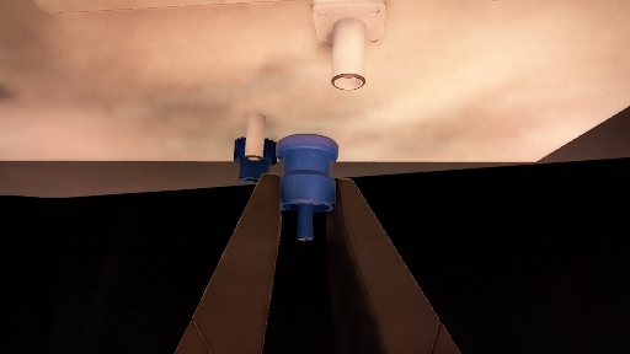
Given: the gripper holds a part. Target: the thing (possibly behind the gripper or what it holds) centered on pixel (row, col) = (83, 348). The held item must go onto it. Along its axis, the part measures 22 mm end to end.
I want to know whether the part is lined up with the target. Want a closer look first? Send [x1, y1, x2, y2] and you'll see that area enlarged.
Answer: [120, 20, 420, 320]
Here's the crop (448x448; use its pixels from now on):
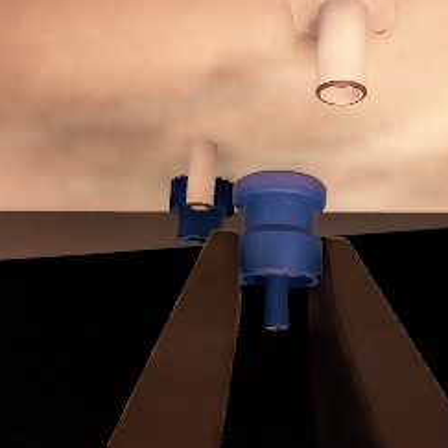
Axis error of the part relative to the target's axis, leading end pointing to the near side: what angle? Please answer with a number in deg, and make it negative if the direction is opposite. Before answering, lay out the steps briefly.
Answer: If it were straight, the part would be seen about 73° from end-on
It's seen about 69° from end-on
Its tail end leans 73 - 69 = 4° to the near side, so its leading end points to the far side
So: -4
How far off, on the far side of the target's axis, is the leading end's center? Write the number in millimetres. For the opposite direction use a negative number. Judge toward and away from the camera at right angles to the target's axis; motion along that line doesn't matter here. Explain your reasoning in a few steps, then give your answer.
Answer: Leading end at [280, 186], target at [341, 95]
Gap along the axis ≈ 16.7 mm
Pushed straight on, it lands at [284, 87]
Its miss has a component of 6.3 px to the near side
Scale that way ≈ 2.81 px/mm
Offset = 6.3 / 2.81 = 2.2 mm
So: -2.2
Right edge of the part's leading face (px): [327, 187]
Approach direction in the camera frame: [0.04, -0.98, 0.21]
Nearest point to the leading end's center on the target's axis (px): [339, 192]
